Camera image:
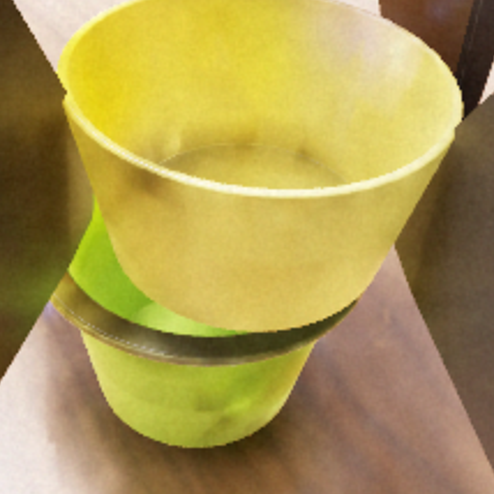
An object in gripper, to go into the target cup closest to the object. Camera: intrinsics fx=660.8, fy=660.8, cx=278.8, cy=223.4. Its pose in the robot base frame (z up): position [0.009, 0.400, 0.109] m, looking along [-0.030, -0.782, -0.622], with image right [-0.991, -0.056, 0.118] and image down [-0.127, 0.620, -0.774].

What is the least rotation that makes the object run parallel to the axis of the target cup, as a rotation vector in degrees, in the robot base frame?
[4, -1, 0]
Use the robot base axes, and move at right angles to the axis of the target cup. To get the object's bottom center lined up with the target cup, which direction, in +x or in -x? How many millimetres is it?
7 mm +x
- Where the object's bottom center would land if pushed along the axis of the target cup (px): [246, 249]
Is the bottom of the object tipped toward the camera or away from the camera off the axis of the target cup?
Away
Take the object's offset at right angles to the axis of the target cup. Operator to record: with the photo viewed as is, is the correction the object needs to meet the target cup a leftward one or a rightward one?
Leftward
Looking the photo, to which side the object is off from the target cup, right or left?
Right
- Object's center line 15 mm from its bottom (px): [256, 148]
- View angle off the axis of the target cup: 50.6°
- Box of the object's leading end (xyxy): [109, 145, 383, 333]
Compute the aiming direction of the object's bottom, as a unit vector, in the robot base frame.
[-0.01, -0.06, -1.00]
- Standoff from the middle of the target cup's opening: 5 mm
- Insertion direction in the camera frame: [-0.12, 0.77, 0.62]
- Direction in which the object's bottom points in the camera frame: [-0.10, 0.73, 0.67]
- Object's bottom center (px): [249, 225]
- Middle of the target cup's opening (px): [207, 226]
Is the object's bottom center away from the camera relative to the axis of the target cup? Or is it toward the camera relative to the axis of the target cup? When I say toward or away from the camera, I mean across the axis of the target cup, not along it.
Toward
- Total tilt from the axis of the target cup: 3.7°
